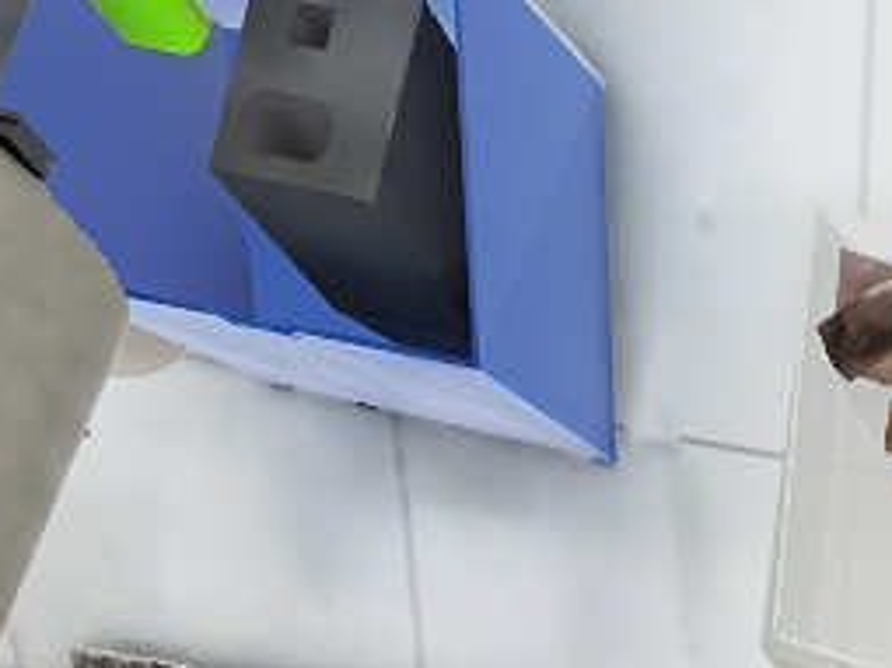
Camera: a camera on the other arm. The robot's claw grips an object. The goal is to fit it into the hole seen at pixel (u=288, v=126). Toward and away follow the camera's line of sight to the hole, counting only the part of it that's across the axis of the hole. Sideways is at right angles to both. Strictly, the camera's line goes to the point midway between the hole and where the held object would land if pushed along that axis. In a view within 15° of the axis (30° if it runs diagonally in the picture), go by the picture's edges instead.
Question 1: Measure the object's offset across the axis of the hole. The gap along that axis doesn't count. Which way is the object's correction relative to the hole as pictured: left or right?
Right
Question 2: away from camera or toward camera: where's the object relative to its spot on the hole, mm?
away from camera, 10.4 mm
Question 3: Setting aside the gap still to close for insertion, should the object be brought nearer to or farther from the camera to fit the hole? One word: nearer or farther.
nearer
